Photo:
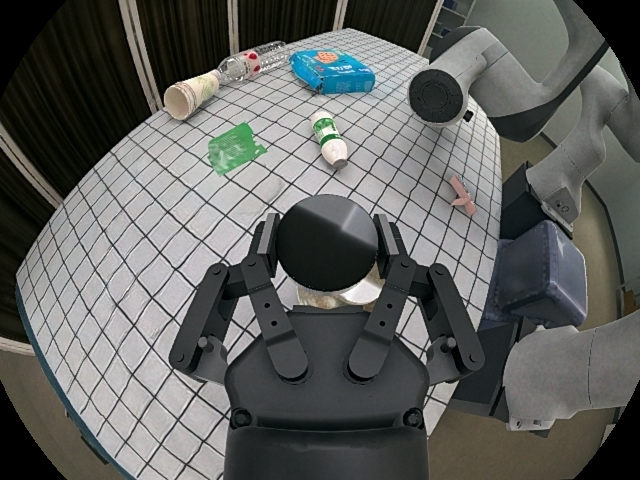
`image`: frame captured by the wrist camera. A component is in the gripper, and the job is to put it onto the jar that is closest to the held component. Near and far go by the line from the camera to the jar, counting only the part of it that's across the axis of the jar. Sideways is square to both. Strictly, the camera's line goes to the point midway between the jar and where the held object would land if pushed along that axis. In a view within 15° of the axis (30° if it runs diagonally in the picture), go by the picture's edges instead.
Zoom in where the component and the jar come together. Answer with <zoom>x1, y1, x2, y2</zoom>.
<zoom>200, 190, 430, 420</zoom>
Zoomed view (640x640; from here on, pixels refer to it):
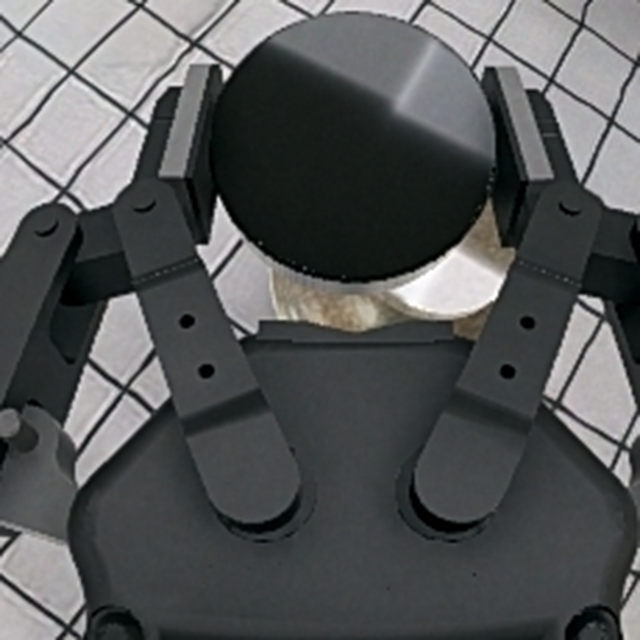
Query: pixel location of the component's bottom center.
(352,162)
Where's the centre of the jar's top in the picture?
(443,224)
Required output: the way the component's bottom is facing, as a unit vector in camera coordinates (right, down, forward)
[0.00, 0.37, 0.93]
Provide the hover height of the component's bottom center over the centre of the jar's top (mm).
33.9 mm
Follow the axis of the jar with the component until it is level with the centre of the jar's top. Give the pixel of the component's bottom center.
(334,210)
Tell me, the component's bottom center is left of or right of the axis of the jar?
left
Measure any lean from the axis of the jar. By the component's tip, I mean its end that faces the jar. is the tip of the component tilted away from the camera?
yes
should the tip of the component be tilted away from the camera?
no
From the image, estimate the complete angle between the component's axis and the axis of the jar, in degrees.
8°
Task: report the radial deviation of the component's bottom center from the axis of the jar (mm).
31.9 mm
